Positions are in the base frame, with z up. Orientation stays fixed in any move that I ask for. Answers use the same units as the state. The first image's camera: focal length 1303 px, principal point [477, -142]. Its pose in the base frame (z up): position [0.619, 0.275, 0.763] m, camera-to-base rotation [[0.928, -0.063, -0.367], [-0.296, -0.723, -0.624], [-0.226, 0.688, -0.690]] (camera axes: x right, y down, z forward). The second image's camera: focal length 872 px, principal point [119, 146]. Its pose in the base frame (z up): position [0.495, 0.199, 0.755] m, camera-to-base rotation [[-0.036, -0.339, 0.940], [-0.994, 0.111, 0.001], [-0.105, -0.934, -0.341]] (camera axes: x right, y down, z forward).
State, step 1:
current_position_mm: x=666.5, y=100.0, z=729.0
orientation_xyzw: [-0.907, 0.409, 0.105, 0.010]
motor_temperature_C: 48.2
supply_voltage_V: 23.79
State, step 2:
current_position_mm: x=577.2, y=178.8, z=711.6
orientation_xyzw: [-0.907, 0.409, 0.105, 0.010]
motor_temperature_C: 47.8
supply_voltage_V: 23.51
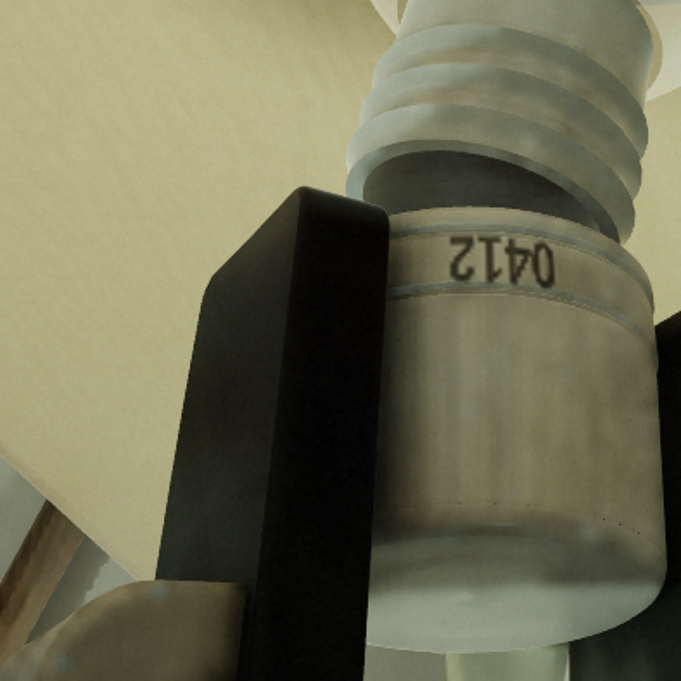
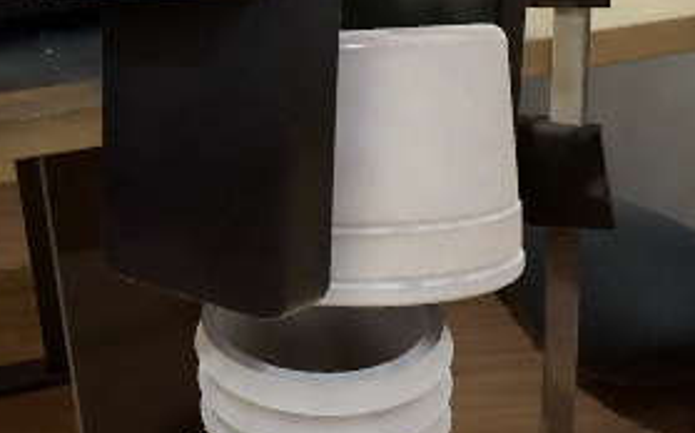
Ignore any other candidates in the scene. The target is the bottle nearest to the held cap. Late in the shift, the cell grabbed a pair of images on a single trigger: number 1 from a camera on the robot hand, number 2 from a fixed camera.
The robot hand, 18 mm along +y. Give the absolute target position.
x=577.2, y=196.8, z=711.6

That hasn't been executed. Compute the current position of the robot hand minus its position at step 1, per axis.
x=-89.3, y=78.8, z=-17.4

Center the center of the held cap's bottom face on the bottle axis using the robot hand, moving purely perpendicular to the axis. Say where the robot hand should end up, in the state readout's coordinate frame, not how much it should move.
x=578.1, y=182.0, z=711.6
